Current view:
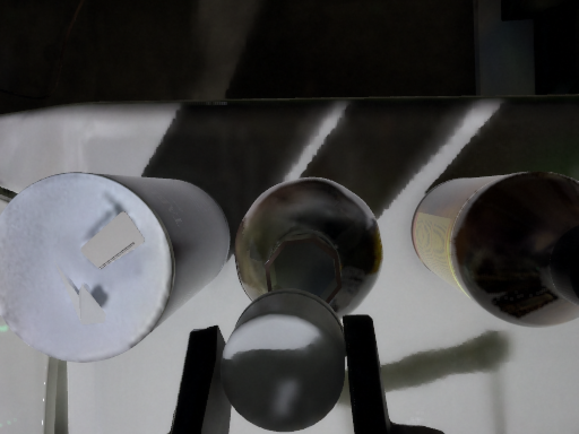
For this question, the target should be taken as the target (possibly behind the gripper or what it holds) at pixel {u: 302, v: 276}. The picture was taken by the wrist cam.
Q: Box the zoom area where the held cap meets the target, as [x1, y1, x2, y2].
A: [150, 144, 440, 434]
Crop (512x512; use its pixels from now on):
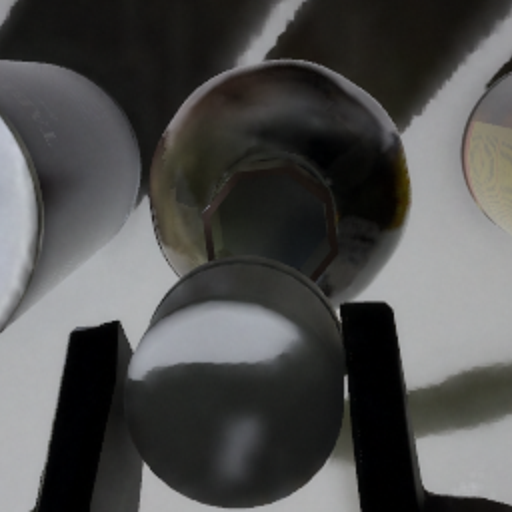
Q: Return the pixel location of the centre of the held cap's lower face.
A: [245, 352]
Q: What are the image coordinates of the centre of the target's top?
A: [269, 233]
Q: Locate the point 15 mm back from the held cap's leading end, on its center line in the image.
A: [237, 391]
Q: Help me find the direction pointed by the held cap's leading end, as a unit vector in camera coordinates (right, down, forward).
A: [0.08, -0.10, 0.99]
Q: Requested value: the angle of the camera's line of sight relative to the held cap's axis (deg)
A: 21
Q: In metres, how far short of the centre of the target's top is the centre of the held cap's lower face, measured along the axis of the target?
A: Unclear when looking along the axis: roughly 0.021 to 0.038 m. A side view would settle it.
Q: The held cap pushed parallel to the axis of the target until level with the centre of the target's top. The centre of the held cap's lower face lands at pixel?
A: [254, 310]
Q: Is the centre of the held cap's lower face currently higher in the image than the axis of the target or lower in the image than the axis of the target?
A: lower
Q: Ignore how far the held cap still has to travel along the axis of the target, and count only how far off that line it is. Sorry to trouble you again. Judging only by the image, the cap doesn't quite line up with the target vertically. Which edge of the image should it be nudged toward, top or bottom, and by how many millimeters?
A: Top, 14 mm
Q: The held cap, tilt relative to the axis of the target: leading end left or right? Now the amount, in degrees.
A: 1° right
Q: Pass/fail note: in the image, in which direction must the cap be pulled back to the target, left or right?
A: Right
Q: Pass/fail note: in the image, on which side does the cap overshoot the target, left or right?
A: Left
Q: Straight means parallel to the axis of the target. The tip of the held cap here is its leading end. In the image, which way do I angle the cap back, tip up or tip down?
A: Tip down
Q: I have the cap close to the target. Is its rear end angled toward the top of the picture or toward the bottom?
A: Bottom
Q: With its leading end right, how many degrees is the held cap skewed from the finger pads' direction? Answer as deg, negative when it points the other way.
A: -1
